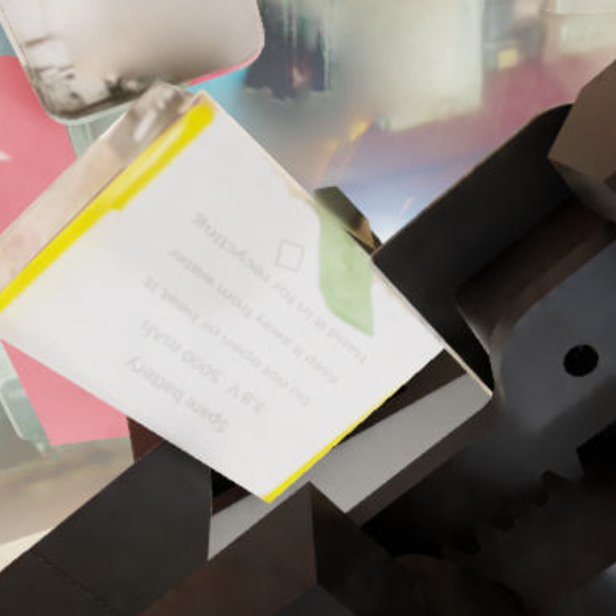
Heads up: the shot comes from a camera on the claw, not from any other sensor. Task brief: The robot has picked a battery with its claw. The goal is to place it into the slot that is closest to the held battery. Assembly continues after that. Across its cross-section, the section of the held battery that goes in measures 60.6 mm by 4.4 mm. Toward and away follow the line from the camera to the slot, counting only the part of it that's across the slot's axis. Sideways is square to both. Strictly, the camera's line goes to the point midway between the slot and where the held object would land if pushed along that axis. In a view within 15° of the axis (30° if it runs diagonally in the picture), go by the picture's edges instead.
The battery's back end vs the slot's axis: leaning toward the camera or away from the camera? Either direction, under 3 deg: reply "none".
Away
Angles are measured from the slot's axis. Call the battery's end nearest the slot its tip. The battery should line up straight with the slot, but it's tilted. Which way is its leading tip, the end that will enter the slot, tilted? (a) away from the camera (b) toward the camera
b
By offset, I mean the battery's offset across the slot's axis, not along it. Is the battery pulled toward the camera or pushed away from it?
pulled
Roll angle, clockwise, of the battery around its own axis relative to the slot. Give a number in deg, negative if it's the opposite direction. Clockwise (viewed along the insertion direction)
1
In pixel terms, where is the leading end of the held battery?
(357, 421)
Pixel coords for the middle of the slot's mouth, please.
(298, 435)
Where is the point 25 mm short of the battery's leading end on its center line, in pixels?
(290, 368)
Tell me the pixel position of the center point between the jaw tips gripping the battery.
(291, 353)
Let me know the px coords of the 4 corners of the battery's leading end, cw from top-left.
(268, 490), (444, 337), (452, 347), (272, 503)
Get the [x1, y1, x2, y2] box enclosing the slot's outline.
[187, 366, 411, 509]
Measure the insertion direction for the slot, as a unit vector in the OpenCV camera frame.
[0.33, 0.72, 0.62]
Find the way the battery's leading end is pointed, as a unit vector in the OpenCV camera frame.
[0.63, 0.59, 0.50]
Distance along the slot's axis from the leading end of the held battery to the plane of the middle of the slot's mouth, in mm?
10.9 mm
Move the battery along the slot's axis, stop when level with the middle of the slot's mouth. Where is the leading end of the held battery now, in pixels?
(369, 445)
